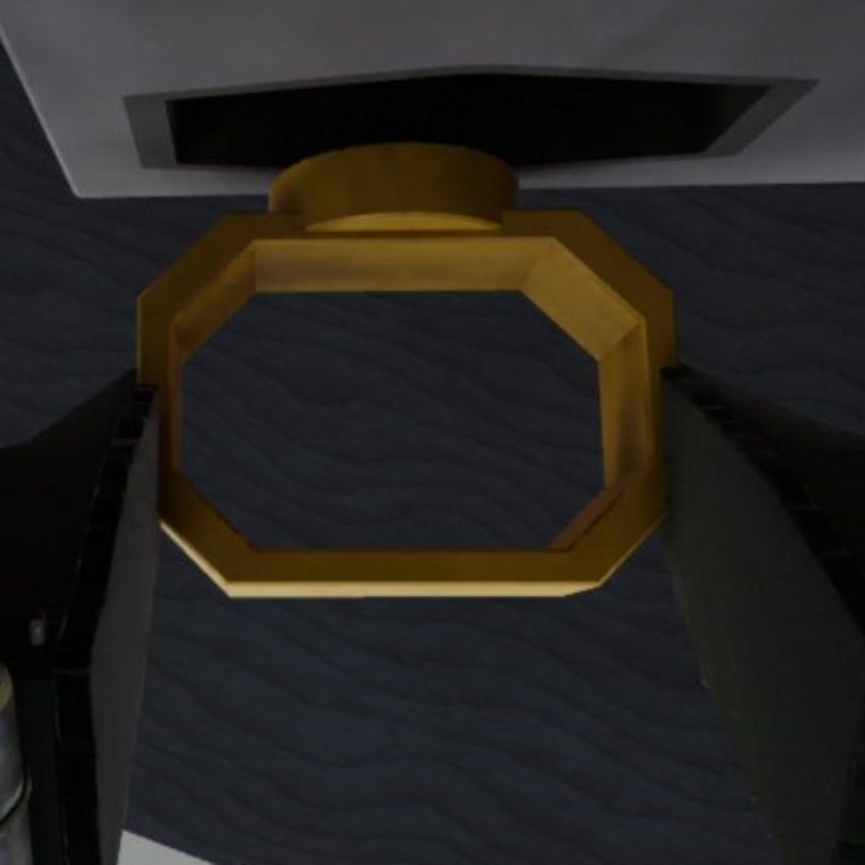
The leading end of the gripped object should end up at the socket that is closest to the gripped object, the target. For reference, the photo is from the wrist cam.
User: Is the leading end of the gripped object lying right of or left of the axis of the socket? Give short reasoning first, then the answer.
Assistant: Leading end at (392, 187), socket at (451, 128)
Gap along the axis ≈ 3.2 mm
Pushed straight in, it lands at (391, 155)
Its miss has a component of 60.9 px left
Scale that way ≈ 10.71 px/mm
Offset = 60.9 / 10.71 = 5.7 mm
Answer: left

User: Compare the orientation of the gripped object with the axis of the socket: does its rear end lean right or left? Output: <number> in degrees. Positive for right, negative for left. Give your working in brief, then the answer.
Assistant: Leading end at (392, 187)
30 mm back along its center line: (400, 494)
If it were straight, that would be at (401, 496)
The difference has a component of 0.2 px left
At about 10.77 px/mm, that's 0.2 / 10.77 = 0.0 mm
Its rear end leans asin(0.0 / 30) = 0° that way
Answer: 0

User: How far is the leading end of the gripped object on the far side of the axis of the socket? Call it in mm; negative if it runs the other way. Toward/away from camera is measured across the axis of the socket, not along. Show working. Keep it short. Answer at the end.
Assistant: Leading end at (392, 187), socket at (451, 128)
Gap along the axis ≈ 3.2 mm
Pushed straight in, it lands at (391, 155)
Its miss has a component of 23.8 px farther from the camera
Scale that way ≈ 3.29 px/mm
Offset = 23.8 / 3.29 = 7.2 mm
Answer: 7.2

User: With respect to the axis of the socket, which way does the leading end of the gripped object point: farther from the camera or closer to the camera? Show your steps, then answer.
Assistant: If it were straight, the gripped object would be seen about 74° from end-on
It's seen about 70° from end-on
Its rear end leans 74 - 70 = 4° closer to the camera, so its leading end points farther from the camera
Answer: farther

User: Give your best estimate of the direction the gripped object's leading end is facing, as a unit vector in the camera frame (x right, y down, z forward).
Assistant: [0.00, -0.98, 0.20]

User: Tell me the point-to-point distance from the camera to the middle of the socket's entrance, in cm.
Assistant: 13.0 cm

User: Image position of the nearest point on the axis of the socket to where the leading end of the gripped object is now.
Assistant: (452, 162)
